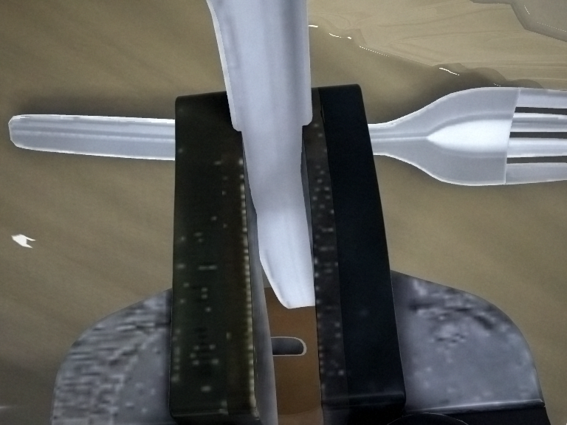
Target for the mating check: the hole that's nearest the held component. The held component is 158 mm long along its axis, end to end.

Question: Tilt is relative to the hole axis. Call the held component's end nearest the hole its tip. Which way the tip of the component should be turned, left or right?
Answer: It should be turned to the left.

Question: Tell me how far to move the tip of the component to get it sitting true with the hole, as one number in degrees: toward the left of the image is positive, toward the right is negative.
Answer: 8.5°

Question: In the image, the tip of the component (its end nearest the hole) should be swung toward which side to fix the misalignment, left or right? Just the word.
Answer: left

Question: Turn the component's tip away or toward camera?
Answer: toward

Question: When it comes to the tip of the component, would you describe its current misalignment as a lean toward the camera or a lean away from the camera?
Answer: Away

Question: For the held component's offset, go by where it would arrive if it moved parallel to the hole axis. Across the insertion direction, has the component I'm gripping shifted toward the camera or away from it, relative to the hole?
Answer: It has shifted toward the camera.

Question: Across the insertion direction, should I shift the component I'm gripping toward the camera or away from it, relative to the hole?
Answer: I should shift it away from the camera.

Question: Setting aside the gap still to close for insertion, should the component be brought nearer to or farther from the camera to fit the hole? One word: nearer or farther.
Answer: farther

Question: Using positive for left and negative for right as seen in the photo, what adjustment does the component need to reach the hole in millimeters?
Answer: +3.3 mm
